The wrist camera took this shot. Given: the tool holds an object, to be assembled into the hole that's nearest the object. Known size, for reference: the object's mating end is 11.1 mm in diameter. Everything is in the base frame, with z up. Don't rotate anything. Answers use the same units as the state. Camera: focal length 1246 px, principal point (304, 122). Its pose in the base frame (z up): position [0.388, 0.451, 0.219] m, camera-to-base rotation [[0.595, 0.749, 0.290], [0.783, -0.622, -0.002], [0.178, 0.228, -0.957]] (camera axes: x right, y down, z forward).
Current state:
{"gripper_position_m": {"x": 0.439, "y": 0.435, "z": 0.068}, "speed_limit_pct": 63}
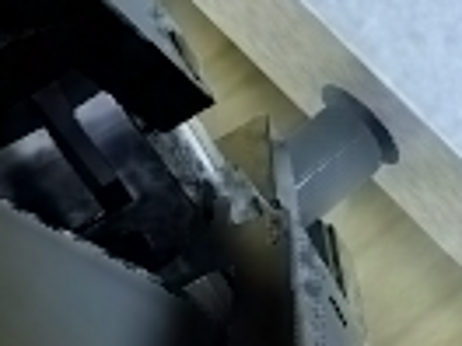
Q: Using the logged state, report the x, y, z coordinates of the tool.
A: {"x": 0.439, "y": 0.435, "z": 0.068}
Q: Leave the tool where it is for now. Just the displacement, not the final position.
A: {"x": 0.000, "y": 0.000, "z": 0.000}
